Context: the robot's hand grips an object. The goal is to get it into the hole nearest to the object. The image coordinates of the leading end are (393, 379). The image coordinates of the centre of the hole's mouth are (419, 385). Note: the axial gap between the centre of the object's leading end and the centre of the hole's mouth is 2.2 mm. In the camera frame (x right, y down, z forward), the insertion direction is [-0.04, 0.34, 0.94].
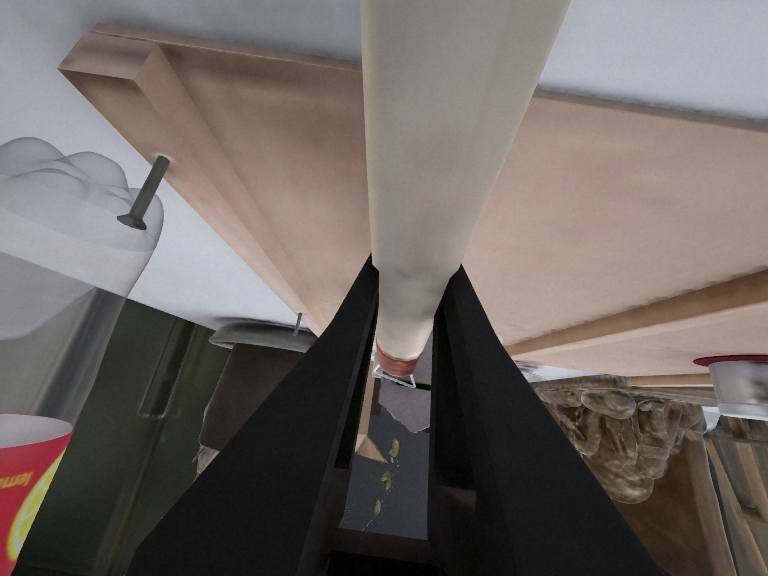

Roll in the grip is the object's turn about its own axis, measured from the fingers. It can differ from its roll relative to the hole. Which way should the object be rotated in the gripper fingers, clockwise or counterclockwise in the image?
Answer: Counterclockwise
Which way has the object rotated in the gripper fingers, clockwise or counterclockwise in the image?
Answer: Clockwise
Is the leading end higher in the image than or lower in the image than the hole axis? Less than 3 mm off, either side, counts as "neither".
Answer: higher
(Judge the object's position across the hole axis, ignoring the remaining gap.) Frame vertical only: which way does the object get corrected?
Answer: Toward the bottom
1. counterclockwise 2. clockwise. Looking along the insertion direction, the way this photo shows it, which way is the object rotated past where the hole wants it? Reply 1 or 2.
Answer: 2
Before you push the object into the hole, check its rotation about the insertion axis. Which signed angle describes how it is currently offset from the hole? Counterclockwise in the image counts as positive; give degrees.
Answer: -11.3°
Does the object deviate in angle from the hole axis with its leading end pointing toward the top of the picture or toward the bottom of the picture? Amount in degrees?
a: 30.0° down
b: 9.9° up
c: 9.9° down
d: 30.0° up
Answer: c
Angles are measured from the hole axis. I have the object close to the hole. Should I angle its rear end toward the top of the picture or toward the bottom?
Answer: Bottom
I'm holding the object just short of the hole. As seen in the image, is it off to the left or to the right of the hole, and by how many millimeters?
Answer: To the left, 19.7 mm
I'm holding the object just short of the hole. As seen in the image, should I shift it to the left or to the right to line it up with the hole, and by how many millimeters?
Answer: To the right, 19.7 mm
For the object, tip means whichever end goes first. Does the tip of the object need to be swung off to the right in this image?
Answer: No.
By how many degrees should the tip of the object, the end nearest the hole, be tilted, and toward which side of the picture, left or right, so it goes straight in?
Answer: 1.7° to the left
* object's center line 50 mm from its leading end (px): (397, 362)
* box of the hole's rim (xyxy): [395, 378, 442, 392]
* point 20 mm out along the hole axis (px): (423, 385)
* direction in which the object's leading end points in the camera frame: [-0.01, 0.49, 0.87]
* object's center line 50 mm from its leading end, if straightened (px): (399, 377)
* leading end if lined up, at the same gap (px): (419, 385)
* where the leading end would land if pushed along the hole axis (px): (393, 380)
